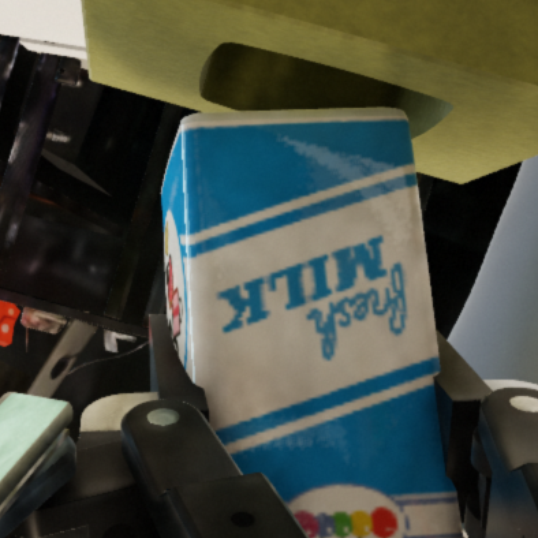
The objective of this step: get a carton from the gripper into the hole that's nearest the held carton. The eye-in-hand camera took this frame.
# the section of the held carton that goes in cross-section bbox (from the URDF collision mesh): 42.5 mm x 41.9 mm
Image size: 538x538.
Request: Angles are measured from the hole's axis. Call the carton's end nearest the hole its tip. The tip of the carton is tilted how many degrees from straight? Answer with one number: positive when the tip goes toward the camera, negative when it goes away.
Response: -8.1°
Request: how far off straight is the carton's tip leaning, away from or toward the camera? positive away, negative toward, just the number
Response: +8.1°
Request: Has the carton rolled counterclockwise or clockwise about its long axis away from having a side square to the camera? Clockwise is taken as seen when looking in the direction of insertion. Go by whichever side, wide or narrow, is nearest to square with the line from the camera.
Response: clockwise
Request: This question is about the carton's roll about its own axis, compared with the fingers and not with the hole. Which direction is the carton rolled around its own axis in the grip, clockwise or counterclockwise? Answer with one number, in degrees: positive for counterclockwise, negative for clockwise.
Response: -2.2
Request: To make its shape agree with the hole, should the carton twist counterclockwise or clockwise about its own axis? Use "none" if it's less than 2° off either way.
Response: none
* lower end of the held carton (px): (271, 148)
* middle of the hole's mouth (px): (312, 101)
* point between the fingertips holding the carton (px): (281, 356)
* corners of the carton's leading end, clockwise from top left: (179, 109), (409, 102), (344, 179), (160, 185)
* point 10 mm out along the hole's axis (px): (298, 152)
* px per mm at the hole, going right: 5.5
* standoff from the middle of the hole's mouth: 1.04 cm
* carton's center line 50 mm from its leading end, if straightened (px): (198, 409)
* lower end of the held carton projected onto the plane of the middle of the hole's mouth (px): (286, 95)
